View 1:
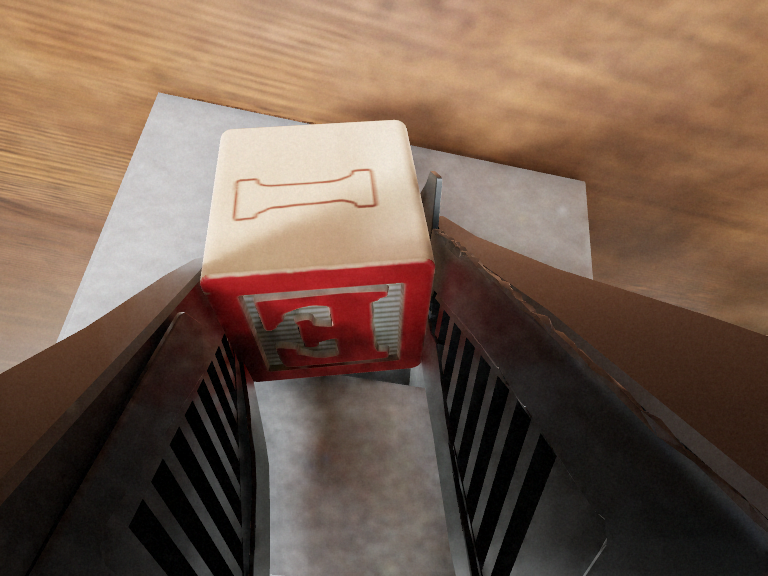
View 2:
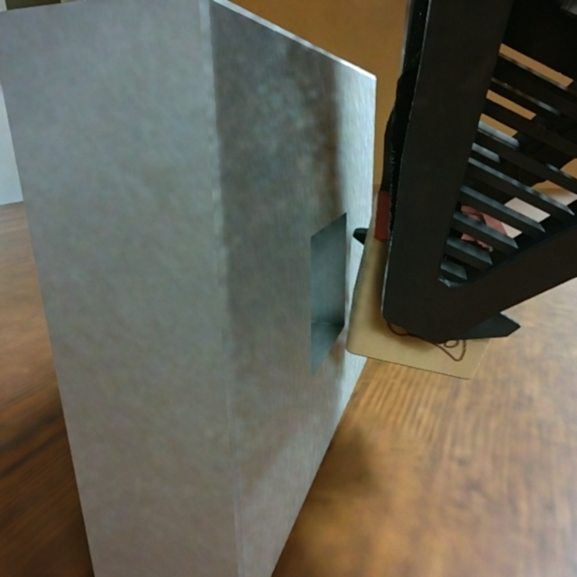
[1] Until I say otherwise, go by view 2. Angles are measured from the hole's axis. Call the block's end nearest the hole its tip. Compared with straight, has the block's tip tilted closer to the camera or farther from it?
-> Closer to the camera.

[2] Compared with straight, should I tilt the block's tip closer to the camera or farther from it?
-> Farther from the camera.

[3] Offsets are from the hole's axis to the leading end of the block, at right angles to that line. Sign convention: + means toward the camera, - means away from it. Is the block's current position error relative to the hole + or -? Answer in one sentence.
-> The error is -.

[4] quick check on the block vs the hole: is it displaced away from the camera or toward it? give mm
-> away from the camera, 3.5 mm

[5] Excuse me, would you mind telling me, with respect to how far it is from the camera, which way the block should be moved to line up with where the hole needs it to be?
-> Nearer the camera

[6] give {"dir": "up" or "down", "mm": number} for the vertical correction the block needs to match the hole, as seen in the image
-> {"dir": "down", "mm": 5.7}

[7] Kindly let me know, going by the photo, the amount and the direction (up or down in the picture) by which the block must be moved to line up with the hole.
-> Down, 5.7 mm

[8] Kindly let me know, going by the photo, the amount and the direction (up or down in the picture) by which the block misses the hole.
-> Up, 5.7 mm

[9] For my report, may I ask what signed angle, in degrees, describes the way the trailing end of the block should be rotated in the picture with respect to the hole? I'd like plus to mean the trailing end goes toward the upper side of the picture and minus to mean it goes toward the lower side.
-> +7°

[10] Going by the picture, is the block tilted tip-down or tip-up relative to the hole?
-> tip-up
